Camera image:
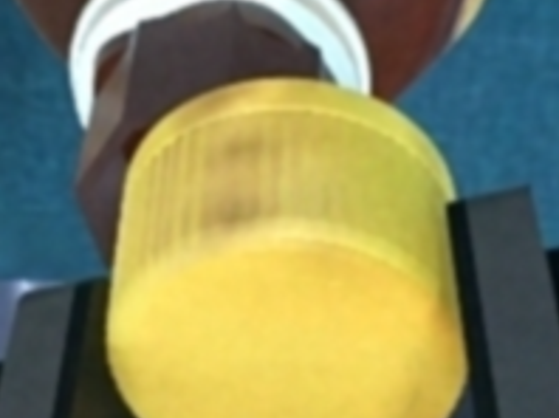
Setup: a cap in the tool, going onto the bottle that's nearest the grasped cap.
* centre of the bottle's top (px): [208, 209]
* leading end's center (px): [285, 217]
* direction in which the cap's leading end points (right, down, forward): [0.04, -0.68, 0.74]
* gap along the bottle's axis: 3.2 mm
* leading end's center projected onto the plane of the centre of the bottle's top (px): [286, 195]
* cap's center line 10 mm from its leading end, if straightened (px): [284, 294]

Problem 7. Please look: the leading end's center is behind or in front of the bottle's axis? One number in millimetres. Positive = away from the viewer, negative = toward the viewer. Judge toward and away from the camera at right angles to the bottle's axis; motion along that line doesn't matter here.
-2.1
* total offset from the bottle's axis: 7.3 mm
